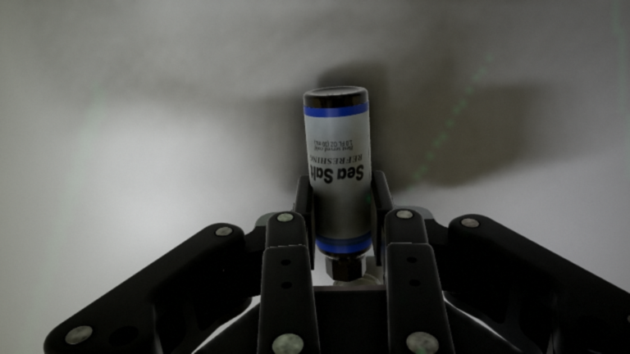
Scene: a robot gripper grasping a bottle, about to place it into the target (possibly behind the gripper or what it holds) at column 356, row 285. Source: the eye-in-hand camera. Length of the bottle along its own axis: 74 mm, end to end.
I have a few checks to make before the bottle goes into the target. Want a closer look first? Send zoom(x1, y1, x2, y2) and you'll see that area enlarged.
zoom(250, 140, 440, 330)
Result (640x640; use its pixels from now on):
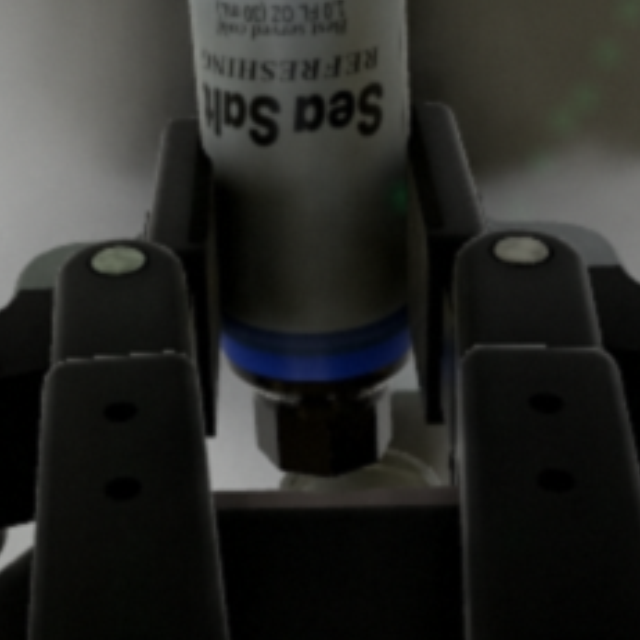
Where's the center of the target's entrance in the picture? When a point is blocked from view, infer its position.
(359, 488)
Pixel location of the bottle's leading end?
(324, 440)
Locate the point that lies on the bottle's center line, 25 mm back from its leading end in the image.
(312, 255)
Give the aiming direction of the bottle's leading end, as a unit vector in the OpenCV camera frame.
[0.08, 0.94, 0.33]
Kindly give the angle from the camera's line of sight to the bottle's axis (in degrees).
58
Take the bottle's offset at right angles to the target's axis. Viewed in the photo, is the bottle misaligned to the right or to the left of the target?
Left
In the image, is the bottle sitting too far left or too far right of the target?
Left
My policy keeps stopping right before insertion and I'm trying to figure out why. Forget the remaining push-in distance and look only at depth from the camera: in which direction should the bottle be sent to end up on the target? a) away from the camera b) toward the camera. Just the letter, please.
a
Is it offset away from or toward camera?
Toward
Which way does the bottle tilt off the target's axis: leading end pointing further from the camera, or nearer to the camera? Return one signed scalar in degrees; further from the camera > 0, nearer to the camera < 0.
0
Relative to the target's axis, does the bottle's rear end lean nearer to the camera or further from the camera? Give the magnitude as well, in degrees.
0°
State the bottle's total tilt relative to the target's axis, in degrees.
0
